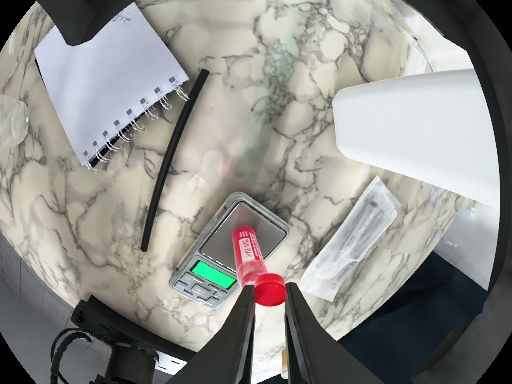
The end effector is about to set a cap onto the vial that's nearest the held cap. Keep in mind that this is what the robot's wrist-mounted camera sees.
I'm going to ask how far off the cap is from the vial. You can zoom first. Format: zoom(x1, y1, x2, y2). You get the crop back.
zoom(220, 240, 330, 350)
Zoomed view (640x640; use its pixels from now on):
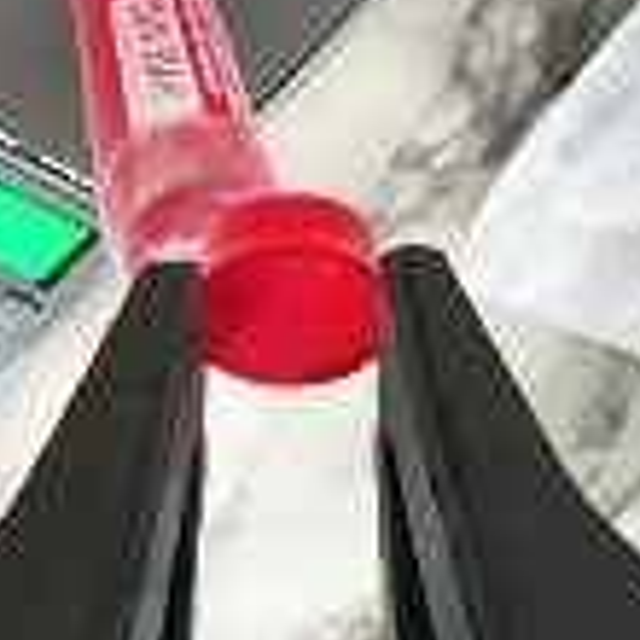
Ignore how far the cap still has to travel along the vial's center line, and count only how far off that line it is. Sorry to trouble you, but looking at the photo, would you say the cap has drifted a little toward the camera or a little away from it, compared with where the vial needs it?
toward
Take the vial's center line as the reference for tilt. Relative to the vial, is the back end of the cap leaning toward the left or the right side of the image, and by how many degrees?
Toward the left side, 12 degrees
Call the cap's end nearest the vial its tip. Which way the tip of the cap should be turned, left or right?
It should be turned to the left.
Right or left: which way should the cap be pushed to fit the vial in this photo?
It should be pushed to the left.
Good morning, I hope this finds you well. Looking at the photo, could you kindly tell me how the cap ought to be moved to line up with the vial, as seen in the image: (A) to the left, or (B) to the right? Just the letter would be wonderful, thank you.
A
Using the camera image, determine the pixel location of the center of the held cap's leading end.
[290, 255]
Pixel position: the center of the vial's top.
[210, 284]
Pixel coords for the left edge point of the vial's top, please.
[129, 304]
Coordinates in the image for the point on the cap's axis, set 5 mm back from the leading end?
[291, 293]
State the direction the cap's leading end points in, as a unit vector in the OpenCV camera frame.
[0.05, -0.31, 0.95]
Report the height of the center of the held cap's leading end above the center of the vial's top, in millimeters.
3.7 mm
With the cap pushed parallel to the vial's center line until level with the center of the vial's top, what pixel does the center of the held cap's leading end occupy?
[281, 228]
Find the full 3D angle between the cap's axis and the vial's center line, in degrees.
12°
